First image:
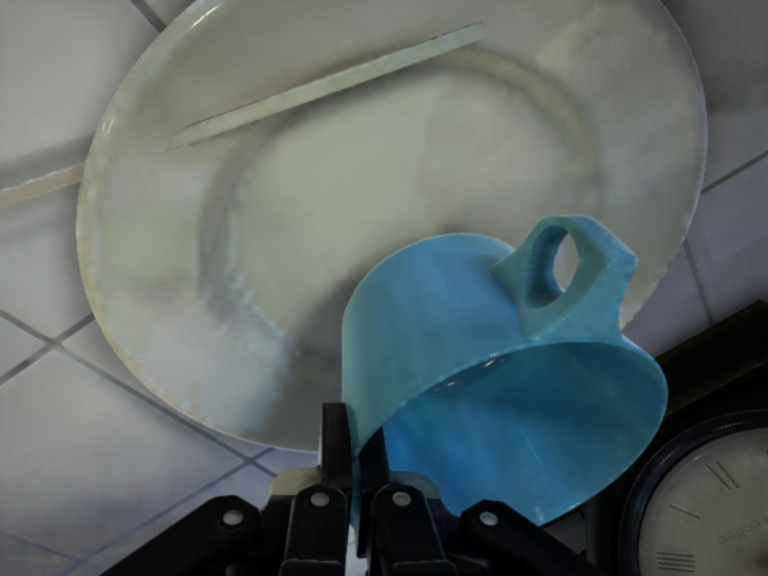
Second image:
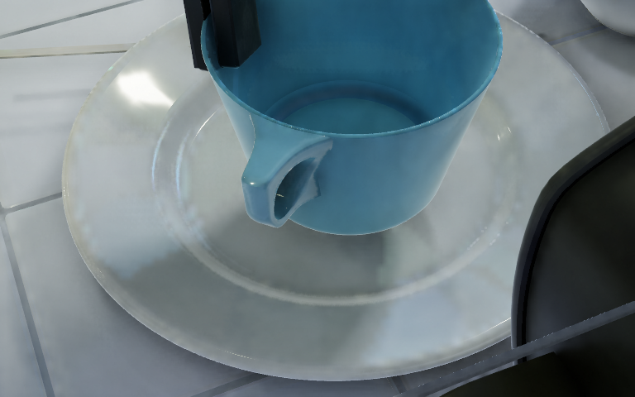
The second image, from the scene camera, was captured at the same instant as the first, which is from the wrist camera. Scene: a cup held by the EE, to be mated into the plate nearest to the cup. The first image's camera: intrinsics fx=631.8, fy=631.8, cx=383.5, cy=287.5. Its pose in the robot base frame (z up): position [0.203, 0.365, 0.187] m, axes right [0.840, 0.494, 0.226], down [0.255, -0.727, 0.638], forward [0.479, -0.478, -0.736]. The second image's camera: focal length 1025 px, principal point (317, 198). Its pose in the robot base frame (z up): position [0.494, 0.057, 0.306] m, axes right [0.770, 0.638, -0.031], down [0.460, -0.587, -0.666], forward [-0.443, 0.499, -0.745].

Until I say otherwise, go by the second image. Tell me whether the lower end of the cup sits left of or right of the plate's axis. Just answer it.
right
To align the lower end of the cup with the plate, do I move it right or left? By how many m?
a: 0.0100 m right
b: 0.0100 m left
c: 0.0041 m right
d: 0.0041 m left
d
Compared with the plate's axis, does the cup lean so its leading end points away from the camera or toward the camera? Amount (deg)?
away, 1°
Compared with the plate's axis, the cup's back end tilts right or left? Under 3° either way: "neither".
neither
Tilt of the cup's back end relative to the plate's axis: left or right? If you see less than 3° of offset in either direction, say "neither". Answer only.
neither
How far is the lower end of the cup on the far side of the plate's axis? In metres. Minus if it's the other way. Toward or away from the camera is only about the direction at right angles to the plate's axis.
-0.0181
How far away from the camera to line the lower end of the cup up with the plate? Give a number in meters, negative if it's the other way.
0.0181
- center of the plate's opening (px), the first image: (417, 267)
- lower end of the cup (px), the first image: (437, 310)
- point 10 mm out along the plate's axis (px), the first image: (425, 286)
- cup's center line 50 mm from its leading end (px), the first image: (489, 421)
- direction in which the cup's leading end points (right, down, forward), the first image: [-0.25, -0.64, 0.73]
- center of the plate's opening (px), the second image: (336, 139)
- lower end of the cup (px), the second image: (347, 165)
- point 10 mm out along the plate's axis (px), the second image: (336, 121)
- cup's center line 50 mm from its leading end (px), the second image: (350, 63)
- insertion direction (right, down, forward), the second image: [0.03, 0.67, 0.75]
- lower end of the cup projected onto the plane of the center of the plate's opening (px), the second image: (348, 173)
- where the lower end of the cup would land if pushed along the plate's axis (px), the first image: (434, 301)
